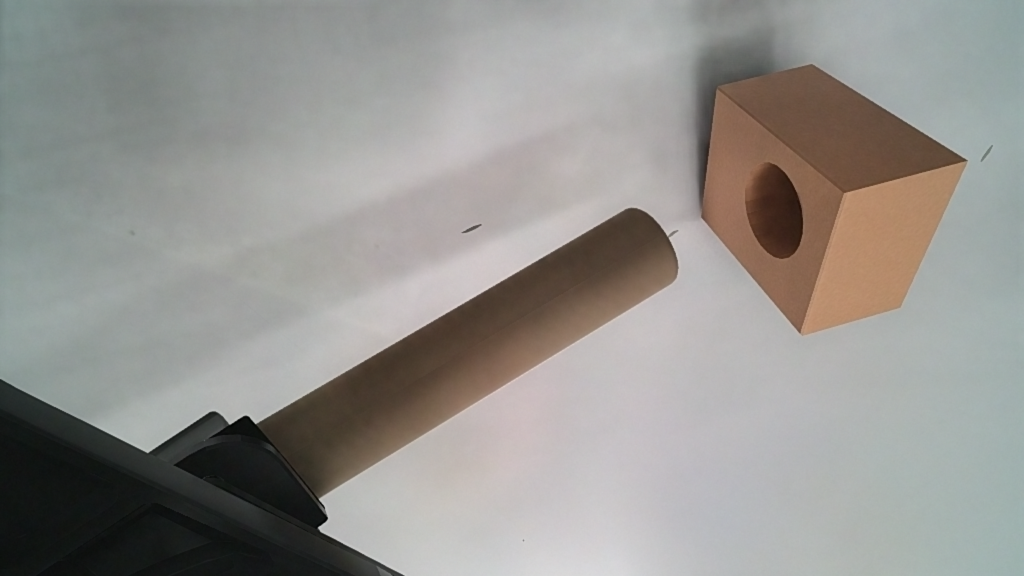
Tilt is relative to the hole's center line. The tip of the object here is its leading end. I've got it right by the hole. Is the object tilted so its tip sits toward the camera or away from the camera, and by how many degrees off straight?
Tip away from the camera, 2°

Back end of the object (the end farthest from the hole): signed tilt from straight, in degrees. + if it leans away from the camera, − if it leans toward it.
-2°

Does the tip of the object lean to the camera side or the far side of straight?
It leans to the far side, by 2°.

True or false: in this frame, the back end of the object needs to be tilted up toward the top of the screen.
True

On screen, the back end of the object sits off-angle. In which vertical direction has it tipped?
Down

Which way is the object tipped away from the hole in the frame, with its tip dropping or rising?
rising

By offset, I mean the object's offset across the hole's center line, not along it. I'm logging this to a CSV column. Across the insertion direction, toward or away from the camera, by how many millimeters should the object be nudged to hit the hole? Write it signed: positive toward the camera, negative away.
1.9

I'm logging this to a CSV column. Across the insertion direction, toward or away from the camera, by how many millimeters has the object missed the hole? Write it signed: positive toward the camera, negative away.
-1.9
